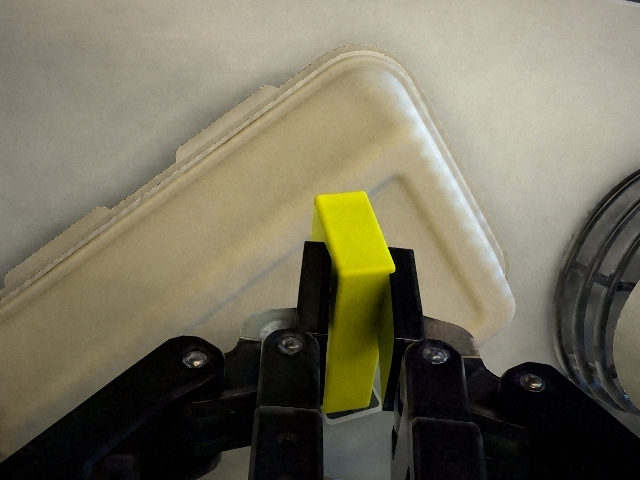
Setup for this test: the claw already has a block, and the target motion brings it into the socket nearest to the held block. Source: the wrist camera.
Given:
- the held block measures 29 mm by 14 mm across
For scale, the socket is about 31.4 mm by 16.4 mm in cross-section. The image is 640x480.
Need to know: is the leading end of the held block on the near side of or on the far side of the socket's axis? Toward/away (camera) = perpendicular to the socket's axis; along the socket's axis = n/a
near side
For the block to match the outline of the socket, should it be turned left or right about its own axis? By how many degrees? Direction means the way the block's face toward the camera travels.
right, 8.6°
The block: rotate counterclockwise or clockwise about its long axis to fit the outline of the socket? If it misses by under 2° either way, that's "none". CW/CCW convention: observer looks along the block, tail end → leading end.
counterclockwise
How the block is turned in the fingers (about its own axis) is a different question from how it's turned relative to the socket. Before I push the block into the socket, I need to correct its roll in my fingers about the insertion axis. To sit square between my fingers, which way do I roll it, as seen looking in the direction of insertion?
Clockwise
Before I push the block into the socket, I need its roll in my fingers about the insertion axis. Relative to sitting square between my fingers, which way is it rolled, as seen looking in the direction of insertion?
Counterclockwise
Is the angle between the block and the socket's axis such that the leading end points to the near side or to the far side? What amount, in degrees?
far side, 3.3°
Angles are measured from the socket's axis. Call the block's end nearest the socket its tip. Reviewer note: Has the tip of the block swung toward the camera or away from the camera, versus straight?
The tip has swung 3.3° away from the camera.
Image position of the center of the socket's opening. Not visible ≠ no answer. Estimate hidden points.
[334, 372]
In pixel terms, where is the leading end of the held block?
[334, 371]
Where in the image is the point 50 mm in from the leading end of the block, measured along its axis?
[350, 252]
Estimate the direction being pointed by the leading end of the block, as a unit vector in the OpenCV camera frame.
[-0.07, 0.72, 0.69]
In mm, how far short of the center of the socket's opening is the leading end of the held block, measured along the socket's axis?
2 mm
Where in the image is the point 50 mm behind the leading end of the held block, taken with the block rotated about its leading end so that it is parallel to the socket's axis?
[350, 245]
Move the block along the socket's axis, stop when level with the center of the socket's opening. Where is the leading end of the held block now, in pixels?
[334, 376]
